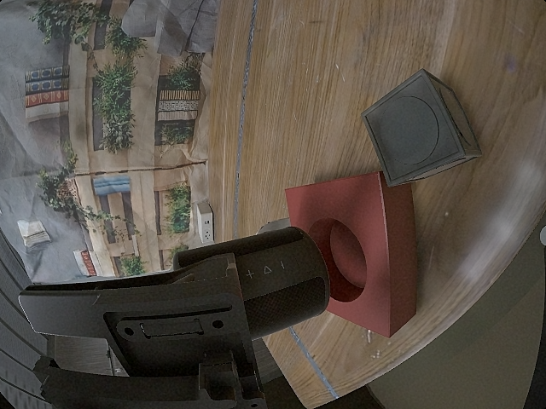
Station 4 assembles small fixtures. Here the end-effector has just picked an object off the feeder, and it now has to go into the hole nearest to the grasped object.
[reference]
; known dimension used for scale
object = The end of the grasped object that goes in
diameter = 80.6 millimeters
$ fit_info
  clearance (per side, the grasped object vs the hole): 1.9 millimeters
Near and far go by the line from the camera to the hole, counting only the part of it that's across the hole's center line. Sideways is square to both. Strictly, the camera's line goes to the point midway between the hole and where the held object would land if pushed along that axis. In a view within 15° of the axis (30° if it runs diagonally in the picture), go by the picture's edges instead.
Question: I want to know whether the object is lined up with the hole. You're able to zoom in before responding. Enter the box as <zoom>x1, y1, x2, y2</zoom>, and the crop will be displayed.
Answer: <zoom>210, 140, 440, 370</zoom>
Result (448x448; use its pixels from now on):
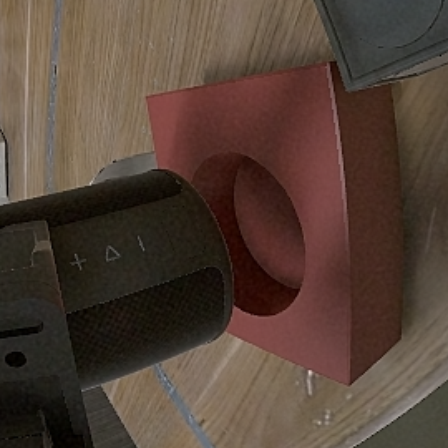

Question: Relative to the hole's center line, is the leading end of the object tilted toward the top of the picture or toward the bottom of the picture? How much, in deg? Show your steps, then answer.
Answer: Leading end at (183, 255)
50 mm back along its center line: (76, 288)
If it were straight, that would be at (80, 291)
The difference has a component of 3.8 px toward the top of the picture
At about 2.47 px/mm, that's 3.8 / 2.47 = 1.5 mm
Its tail end leans asin(1.5 / 50) = 2° that way, so its leading end points toward the bottom of the picture
=> Down, 2 deg

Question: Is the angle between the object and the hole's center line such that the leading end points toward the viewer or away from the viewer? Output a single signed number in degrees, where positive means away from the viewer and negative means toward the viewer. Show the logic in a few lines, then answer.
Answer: If it were straight, the object would be seen about 60° from end-on
It's seen about 64° from end-on
Its tail end leans 64 - 60 = 4° away from the viewer, so its leading end points toward the viewer
=> -4

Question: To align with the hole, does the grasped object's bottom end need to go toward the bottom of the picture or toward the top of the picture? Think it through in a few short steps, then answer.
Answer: Leading end at (183, 255), hole at (239, 236)
Gap along the axis ≈ 33.6 mm
Pushed straight in, it lands at (240, 232)
Its miss has a component of 3.2 px toward the top of the picture
Scale that way ≈ 2.05 px/mm
Offset = 3.2 / 2.05 = 1.6 mm
=> Down

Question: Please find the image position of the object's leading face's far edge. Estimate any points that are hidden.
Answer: (153, 267)

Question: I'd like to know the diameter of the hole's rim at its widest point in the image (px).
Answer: 172 px

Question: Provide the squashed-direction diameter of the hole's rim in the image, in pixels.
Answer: 108 px

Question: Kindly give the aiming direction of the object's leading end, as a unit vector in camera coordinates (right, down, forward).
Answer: [0.91, -0.17, 0.38]

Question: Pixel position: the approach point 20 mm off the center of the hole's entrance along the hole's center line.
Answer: (207, 249)
